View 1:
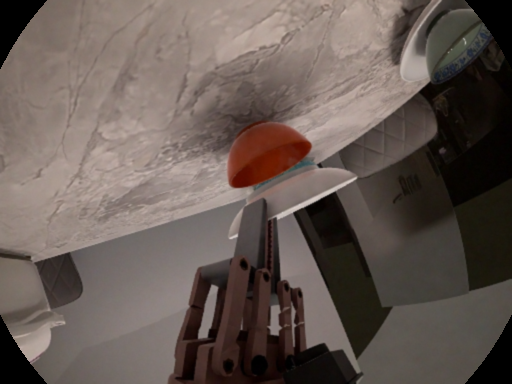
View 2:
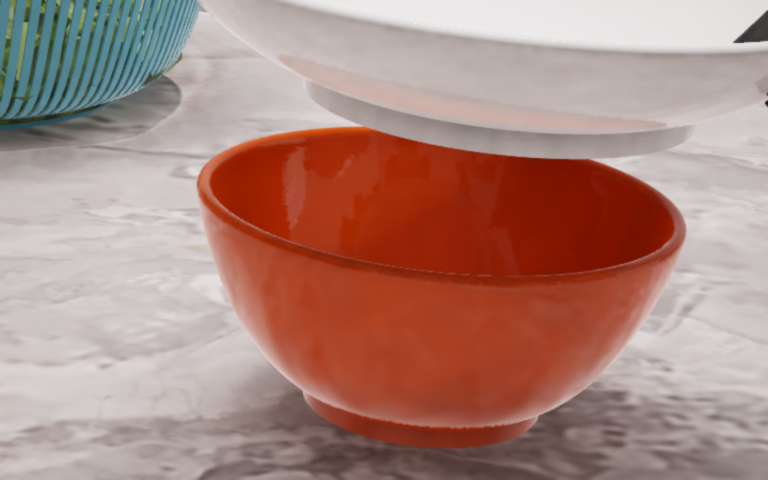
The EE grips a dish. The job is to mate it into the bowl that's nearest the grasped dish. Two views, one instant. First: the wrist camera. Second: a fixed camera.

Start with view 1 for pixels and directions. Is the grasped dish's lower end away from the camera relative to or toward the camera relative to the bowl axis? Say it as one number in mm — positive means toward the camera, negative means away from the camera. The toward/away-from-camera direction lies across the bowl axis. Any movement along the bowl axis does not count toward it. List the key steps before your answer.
View 1: leading end at [282, 184], bowl at [271, 167]
View 2: leading end at [499, 101], bowl at [442, 194]
Let g be the gap along the axis, d the offset away from view 1's camera, and s the offset to the right in view 1
s ≈ 1.9 mm
In view 1 it looks 22.0 mm out along the axis: 0.96 g + 0.26 d = 22.0
In view 2 it looks 10.4 mm across the axis (right is positive): -0.55 d - 0.83 s = 10.4
Solving: g = 28.8 mm, d = -21.8 mm
Answer: 21.8

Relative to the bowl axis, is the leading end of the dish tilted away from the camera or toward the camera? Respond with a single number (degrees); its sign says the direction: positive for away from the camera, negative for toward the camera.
0

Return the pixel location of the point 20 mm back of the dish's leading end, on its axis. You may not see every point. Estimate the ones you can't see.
[289, 200]

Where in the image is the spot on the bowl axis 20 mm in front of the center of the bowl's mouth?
[278, 181]

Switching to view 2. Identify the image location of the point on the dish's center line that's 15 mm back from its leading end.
[507, 35]

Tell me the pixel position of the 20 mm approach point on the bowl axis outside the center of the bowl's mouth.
[450, 112]

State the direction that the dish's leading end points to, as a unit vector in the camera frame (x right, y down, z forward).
[-0.10, 0.94, 0.32]

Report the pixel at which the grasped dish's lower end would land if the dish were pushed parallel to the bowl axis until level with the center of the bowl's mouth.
[485, 223]

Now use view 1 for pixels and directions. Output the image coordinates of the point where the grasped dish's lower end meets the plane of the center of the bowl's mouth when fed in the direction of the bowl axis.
[270, 162]
